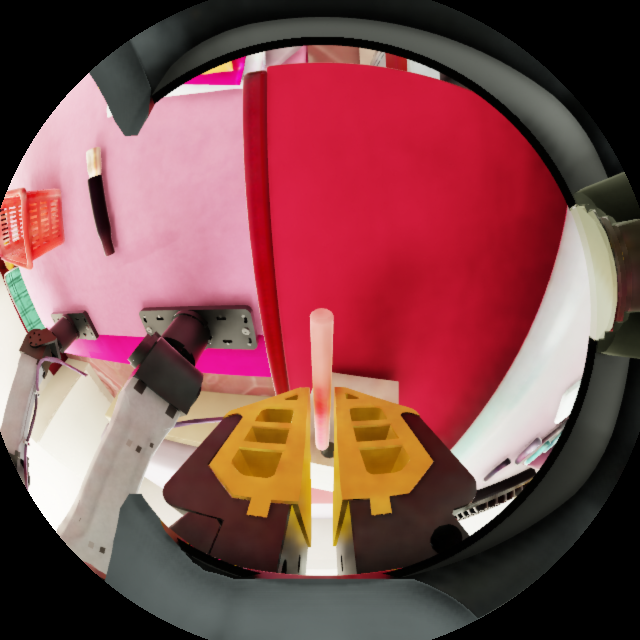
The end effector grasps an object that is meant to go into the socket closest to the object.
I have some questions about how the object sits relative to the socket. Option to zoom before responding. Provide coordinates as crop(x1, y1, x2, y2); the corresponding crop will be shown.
crop(280, 390, 380, 490)
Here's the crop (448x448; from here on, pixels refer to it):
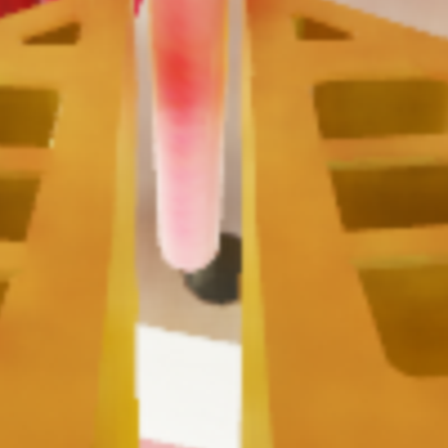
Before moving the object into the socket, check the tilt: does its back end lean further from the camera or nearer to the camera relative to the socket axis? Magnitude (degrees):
further, 1.2°
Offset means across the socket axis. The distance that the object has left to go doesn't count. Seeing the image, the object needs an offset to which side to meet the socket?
The right
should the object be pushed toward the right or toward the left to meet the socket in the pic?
toward the right
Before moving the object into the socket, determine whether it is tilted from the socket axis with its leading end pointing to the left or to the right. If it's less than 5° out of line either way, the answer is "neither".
neither
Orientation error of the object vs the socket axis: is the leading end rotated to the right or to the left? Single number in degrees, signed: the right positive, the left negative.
0.3
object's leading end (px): x=189, y=244
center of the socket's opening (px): x=219, y=268
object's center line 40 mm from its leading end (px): x=188, y=49
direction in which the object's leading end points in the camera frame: [0.01, 0.84, 0.54]
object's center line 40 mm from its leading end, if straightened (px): x=190, y=57
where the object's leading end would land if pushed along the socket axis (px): x=189, y=263
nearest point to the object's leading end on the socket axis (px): x=221, y=249
